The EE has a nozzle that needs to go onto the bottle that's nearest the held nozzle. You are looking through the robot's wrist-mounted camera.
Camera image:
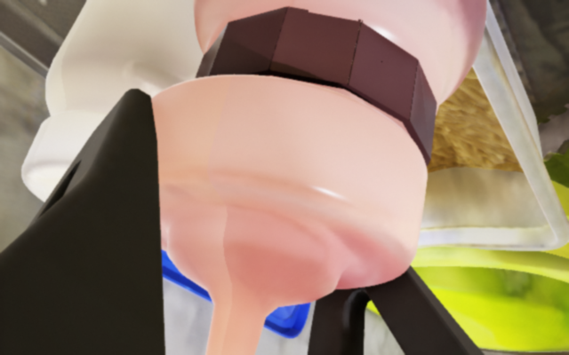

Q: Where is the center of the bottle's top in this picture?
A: (301, 152)

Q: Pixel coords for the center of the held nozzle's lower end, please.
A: (277, 162)

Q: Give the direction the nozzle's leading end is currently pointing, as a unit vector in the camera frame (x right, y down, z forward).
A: [0.20, -0.88, 0.44]

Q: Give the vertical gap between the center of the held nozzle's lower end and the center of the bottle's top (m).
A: 0.0053 m

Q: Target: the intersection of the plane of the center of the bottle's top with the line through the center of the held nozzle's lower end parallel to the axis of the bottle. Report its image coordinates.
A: (283, 139)

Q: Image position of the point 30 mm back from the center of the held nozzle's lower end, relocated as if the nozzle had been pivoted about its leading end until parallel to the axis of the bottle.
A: (237, 315)

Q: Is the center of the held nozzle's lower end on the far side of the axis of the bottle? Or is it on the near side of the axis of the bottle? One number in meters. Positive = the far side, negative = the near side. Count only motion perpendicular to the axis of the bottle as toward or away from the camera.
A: -0.0032

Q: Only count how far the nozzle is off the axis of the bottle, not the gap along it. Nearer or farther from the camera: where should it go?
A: farther

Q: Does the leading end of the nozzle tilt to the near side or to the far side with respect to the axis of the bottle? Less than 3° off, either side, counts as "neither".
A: neither
